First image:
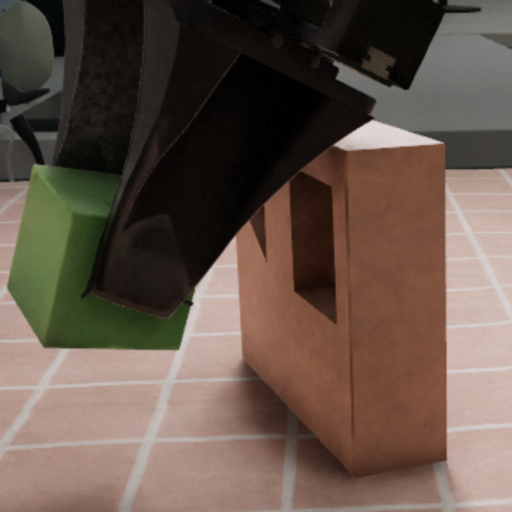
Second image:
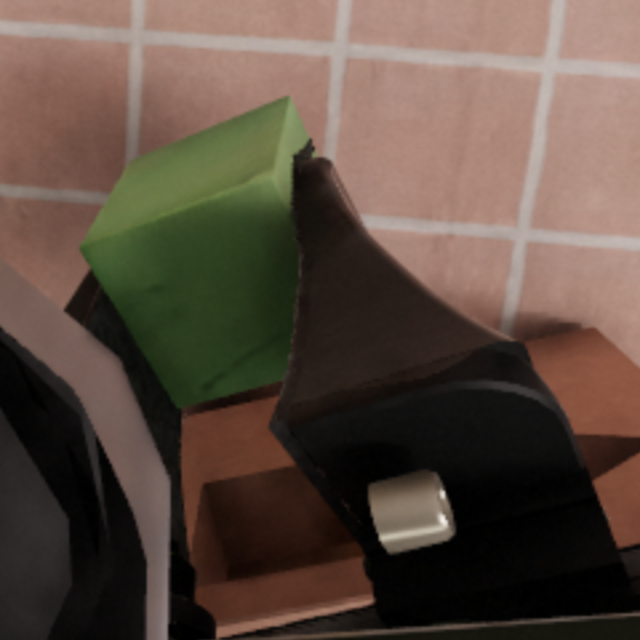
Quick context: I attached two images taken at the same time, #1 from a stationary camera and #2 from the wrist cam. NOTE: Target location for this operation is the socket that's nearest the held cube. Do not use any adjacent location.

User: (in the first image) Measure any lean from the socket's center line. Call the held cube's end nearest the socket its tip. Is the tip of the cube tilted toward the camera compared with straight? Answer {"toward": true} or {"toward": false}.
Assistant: {"toward": false}
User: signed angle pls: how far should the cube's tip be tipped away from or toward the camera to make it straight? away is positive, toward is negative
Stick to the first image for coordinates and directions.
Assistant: -14°
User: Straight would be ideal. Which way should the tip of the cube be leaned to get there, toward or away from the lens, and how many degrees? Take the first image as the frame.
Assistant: Toward the lens, 14°
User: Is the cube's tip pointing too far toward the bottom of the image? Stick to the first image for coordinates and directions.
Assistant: Yes
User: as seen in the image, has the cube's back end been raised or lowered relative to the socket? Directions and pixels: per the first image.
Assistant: it's been raised.
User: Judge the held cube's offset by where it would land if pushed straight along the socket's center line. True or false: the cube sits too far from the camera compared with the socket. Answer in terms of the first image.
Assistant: True
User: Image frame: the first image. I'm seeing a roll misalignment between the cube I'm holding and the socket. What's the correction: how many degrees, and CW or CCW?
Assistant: 11° CCW
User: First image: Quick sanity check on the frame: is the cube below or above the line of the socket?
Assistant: Below
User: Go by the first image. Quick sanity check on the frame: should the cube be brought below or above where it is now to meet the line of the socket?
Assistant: Above
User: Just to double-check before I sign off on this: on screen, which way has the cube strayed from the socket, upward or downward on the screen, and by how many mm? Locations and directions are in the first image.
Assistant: Downward, 1.3 mm
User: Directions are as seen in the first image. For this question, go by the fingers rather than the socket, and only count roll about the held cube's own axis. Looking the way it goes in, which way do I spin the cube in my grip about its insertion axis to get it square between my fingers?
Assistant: Counterclockwise
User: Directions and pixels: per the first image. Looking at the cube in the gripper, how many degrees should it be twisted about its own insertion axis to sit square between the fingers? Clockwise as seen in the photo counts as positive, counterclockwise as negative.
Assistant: -4°
